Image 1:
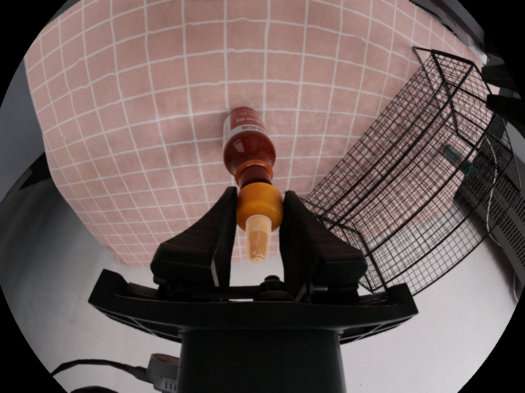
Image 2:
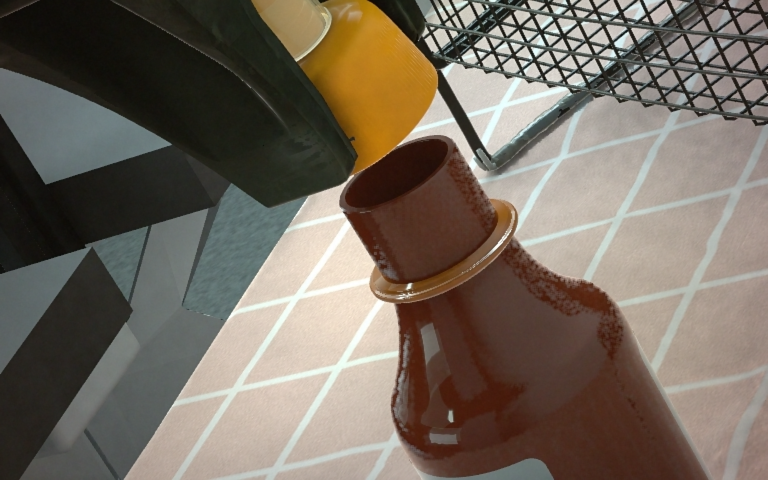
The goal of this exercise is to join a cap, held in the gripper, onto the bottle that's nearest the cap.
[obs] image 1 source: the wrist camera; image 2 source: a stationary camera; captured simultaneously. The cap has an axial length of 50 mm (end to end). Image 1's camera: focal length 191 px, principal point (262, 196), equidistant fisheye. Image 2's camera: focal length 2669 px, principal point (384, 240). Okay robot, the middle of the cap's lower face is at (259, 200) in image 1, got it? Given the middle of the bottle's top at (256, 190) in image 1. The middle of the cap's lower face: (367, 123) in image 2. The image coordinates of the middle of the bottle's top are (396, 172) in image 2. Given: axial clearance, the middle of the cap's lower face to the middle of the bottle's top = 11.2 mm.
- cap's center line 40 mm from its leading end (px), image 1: (259, 247)
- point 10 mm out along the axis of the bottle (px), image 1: (258, 200)
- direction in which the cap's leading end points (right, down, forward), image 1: [-0.01, -0.62, 0.78]
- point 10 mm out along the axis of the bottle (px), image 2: (371, 129)
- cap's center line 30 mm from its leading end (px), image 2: (272, 6)
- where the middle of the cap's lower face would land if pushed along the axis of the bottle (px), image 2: (396, 171)
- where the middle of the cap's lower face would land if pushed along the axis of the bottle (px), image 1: (257, 190)
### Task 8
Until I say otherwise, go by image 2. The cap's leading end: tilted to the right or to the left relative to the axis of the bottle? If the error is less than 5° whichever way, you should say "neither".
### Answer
right
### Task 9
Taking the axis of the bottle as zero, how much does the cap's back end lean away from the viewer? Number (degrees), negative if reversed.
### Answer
-5
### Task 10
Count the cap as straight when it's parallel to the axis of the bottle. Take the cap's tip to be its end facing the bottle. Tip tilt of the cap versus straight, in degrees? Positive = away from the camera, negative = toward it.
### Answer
+5°
